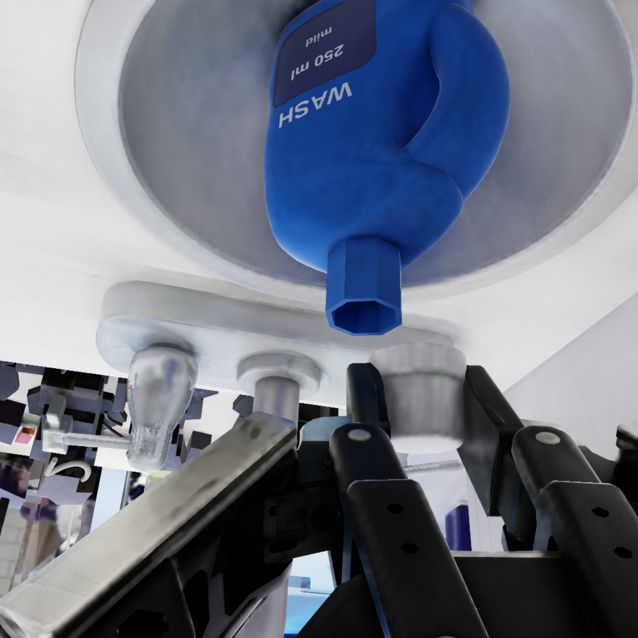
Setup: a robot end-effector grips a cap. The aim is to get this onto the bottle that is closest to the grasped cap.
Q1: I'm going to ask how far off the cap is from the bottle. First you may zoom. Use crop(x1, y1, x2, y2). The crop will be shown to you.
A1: crop(230, 190, 540, 500)
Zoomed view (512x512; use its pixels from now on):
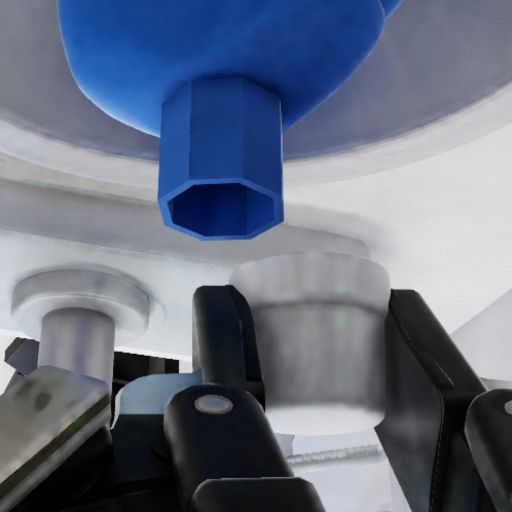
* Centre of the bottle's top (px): [221, 211]
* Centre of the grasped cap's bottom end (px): [308, 278]
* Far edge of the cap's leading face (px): [306, 303]
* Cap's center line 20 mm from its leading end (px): [312, 403]
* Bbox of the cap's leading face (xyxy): [228, 250, 389, 303]
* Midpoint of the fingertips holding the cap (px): [301, 338]
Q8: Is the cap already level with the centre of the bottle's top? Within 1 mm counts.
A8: No
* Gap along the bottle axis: 5.9 mm
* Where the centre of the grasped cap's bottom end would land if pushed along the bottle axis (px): [306, 245]
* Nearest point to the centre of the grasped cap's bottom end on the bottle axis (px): [221, 245]
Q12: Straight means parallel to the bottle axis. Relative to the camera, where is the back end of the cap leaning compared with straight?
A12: Away from the camera
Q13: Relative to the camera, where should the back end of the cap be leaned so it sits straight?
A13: Toward the camera
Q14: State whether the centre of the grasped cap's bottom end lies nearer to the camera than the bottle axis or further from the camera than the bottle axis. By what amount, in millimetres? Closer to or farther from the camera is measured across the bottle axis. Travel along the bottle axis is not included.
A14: Further, 11.6 mm
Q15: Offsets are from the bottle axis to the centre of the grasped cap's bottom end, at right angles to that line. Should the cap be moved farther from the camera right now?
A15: No
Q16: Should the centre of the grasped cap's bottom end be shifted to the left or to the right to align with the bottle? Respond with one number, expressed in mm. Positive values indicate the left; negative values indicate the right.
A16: 13.2
